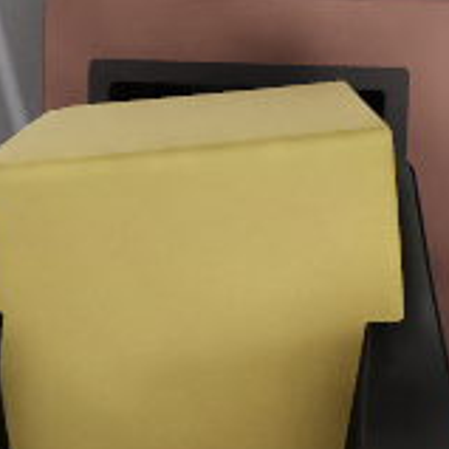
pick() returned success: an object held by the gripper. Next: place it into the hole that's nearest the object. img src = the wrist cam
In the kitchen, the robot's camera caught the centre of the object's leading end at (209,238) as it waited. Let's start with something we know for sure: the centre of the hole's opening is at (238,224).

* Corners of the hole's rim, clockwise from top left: (108,77), (386,90), (370,365), (105,337)
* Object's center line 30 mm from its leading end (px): (196,331)
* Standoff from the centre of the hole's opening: 8.9 mm
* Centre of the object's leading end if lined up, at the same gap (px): (222,242)
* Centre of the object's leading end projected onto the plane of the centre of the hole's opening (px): (226,220)

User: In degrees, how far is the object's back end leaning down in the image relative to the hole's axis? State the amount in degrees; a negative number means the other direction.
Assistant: 0.4

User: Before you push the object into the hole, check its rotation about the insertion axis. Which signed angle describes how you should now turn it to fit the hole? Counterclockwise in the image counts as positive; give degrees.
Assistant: -6.3°

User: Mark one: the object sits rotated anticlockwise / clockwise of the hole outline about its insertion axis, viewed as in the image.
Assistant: anticlockwise

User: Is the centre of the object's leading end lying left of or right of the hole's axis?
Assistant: Left
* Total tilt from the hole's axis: 11.6 deg
